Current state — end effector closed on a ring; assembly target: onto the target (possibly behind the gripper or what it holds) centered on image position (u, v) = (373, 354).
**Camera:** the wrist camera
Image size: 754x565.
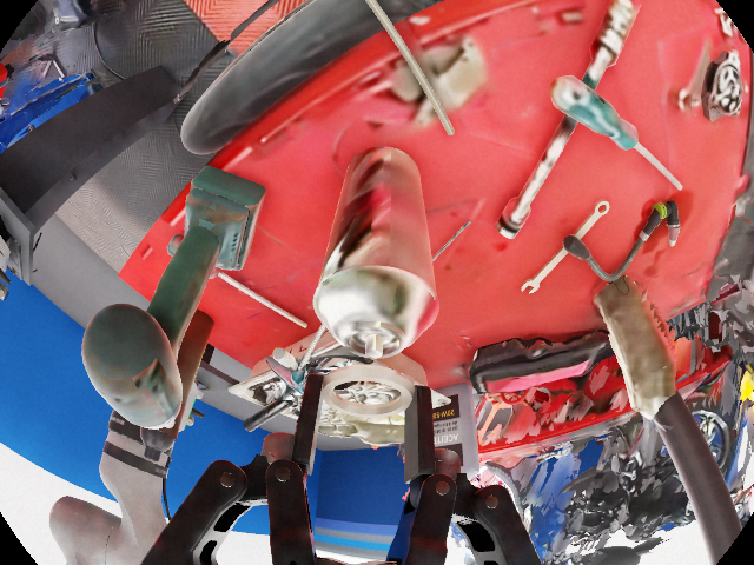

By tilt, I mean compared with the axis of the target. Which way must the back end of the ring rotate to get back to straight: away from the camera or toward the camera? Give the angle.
Away from the camera, 7°
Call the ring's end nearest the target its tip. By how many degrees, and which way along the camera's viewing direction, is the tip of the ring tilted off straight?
7° away from the camera
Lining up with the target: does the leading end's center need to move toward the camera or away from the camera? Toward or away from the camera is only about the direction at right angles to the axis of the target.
away
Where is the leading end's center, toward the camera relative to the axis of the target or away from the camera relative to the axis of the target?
toward
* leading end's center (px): [367, 388]
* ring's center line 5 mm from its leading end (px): [366, 398]
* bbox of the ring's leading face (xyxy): [321, 363, 413, 408]
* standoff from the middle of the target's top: 18.8 mm
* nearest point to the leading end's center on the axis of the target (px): [371, 390]
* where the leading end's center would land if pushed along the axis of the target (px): [369, 351]
